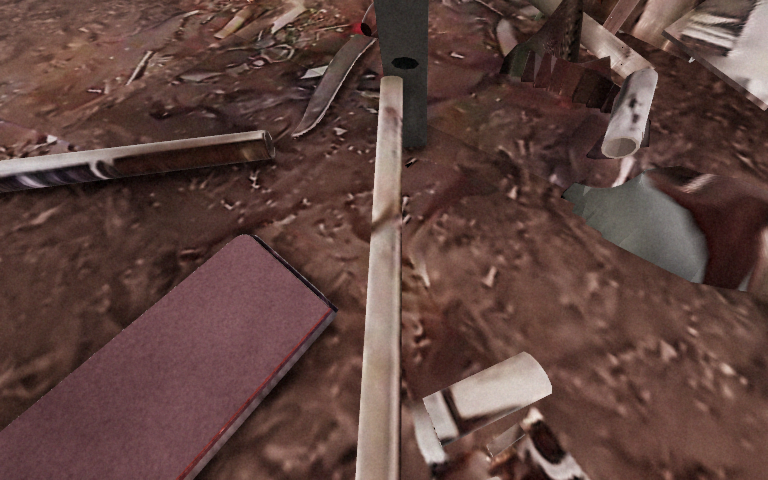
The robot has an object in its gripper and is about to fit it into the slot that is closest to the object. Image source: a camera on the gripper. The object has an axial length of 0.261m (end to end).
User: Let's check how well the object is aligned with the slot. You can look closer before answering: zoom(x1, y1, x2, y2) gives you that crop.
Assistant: zoom(330, 30, 430, 130)
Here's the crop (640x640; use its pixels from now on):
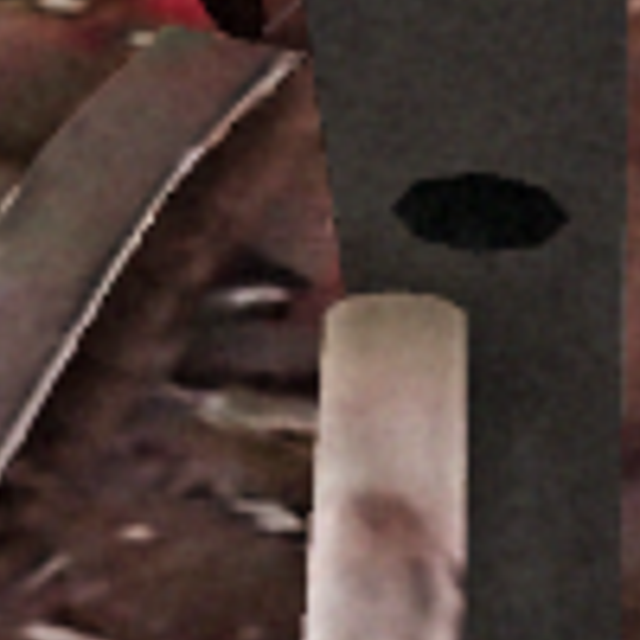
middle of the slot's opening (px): [480, 213]
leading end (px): [394, 313]
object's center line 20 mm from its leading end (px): [390, 443]
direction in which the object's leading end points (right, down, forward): [0.03, -0.90, 0.44]
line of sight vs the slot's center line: 29°
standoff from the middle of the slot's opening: 1.1 mm
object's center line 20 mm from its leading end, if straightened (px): [391, 442]
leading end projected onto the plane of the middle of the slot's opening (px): [395, 306]
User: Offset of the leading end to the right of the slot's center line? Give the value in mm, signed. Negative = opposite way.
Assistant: -8.3
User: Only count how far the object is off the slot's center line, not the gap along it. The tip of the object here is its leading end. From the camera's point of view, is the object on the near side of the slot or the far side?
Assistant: The far side.
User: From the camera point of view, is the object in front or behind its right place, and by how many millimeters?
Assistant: Behind, 8.5 mm
